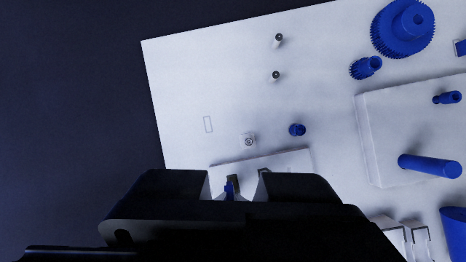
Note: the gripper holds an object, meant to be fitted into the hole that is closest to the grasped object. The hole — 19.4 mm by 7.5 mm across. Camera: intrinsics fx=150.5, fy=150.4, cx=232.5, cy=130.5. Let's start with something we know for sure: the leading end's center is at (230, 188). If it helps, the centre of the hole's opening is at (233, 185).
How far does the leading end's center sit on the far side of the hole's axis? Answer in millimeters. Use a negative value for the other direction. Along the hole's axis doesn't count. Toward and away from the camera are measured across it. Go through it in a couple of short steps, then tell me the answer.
Leading end at (230, 188), hole at (233, 185)
Gap along the axis ≈ 3.1 mm
Pushed straight in, it lands at (230, 187)
Its miss has a component of 2.5 px to the far side
Scale that way ≈ 0.89 px/mm
Offset = 2.5 / 0.89 = 2.8 mm
Answer: 2.8

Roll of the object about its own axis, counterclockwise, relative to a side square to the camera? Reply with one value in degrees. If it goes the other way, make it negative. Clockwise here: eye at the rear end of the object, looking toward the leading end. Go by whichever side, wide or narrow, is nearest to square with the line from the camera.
12

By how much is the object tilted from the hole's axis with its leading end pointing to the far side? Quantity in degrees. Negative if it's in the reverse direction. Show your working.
Leading end at (230, 188)
10 mm back along its center line: (230, 194)
If it were straight, that would be at (230, 192)
The difference has a component of 1.9 px to the far side
At about 0.96 px/mm, that's 1.9 / 0.96 = 2.0 mm
Its rear end leans asin(2.0 / 10) = 12° that way, so its leading end points to the near side
Answer: -12

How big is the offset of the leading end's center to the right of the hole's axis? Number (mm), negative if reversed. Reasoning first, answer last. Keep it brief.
Leading end at (230, 188), hole at (233, 185)
Gap along the axis ≈ 3.1 mm
Pushed straight in, it lands at (230, 187)
Its miss has a component of 2.6 px left
Scale that way ≈ 0.89 px/mm
Offset = 2.6 / 0.89 = 2.9 mm
Answer: -2.9

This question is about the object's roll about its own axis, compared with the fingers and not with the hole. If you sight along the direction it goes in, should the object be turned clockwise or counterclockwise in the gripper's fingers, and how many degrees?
Clockwise, 12 degrees

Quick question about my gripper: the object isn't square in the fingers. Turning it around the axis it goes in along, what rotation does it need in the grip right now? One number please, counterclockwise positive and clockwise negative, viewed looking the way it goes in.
-12°

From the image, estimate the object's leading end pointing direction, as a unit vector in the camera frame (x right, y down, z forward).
[0.01, -0.21, 0.98]

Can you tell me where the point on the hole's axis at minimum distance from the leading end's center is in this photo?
(233, 186)
